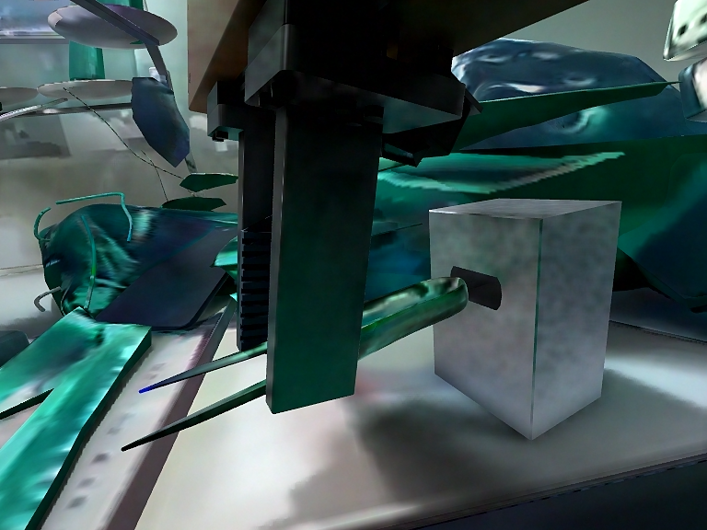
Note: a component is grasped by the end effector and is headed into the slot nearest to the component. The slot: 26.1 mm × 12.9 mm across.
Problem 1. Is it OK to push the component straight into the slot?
No. Swing the component's tail end 3.7° toward the top of the picture and 3.0° toward the viewer, pivoting on its leading end. Move the component 2.6 mm toward the viewer. Then push it straight in.

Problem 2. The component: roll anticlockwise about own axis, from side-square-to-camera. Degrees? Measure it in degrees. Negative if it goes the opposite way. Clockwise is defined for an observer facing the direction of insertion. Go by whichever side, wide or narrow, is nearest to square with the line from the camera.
-29.5

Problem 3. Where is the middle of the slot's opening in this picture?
(473, 287)

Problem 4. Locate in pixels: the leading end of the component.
(462, 287)

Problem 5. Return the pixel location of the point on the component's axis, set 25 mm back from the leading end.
(410, 308)

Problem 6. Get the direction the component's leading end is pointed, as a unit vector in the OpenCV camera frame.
[0.88, -0.27, 0.39]

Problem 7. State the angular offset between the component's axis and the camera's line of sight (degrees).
51.8

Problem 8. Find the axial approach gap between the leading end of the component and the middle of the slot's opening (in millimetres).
3.1

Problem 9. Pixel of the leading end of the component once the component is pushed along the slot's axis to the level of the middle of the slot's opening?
(468, 285)

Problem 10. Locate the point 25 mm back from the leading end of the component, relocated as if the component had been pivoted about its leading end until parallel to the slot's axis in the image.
(410, 303)
